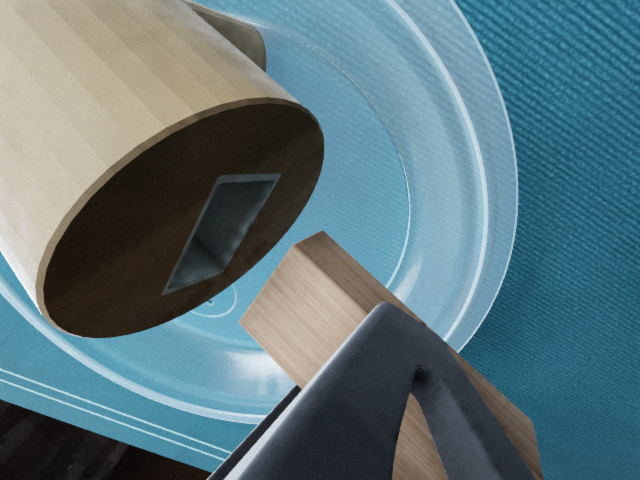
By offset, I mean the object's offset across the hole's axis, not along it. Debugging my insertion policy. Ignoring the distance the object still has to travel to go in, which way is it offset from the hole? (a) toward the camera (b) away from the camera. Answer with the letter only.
b
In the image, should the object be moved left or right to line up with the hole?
Left
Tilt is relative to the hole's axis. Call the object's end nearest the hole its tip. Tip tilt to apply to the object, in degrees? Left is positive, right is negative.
-3°
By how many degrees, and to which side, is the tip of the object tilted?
3° to the left
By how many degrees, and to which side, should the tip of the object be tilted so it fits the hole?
3° to the right
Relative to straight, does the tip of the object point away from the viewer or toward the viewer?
toward
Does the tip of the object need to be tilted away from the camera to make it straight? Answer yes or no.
yes
